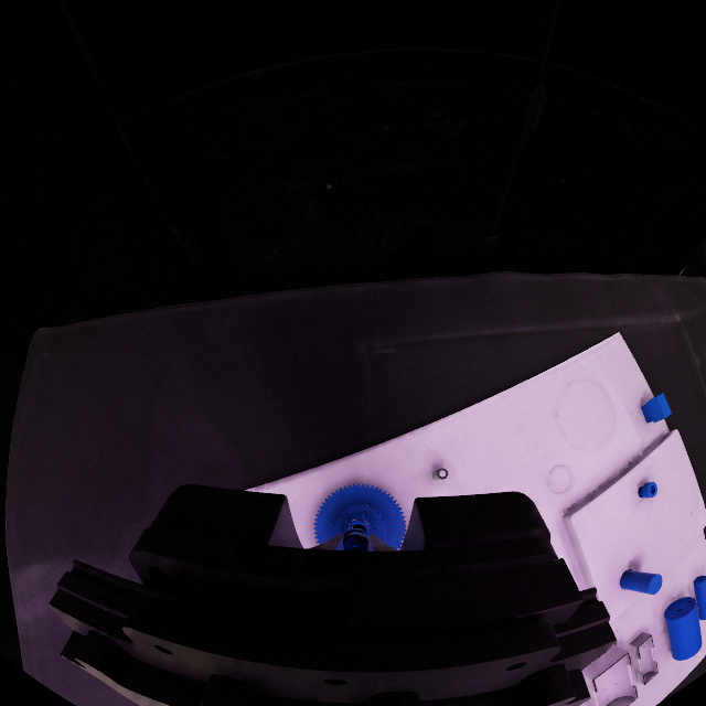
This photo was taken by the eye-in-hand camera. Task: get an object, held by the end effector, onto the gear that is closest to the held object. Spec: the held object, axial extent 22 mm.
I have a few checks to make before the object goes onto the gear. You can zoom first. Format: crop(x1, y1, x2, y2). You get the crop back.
crop(290, 480, 410, 600)
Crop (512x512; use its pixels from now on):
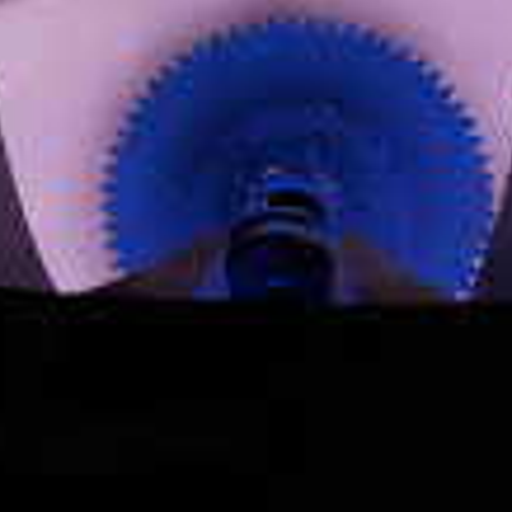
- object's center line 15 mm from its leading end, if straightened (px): (276, 280)
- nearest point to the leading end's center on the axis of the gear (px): (282, 248)
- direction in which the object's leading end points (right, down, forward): [0.03, 0.34, 0.94]
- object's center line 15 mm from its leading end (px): (278, 290)
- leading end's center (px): (280, 265)
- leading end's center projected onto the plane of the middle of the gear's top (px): (287, 238)
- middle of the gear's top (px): (288, 224)
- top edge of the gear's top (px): (288, 169)
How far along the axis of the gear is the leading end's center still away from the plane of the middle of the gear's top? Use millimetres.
Can't tell exactly when looking along the axis: probably 14 to 36 mm. A look from the side would help.
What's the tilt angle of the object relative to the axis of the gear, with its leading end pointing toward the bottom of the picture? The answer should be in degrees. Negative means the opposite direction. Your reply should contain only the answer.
-4
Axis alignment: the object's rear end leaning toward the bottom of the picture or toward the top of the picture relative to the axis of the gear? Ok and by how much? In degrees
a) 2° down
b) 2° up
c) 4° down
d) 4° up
c
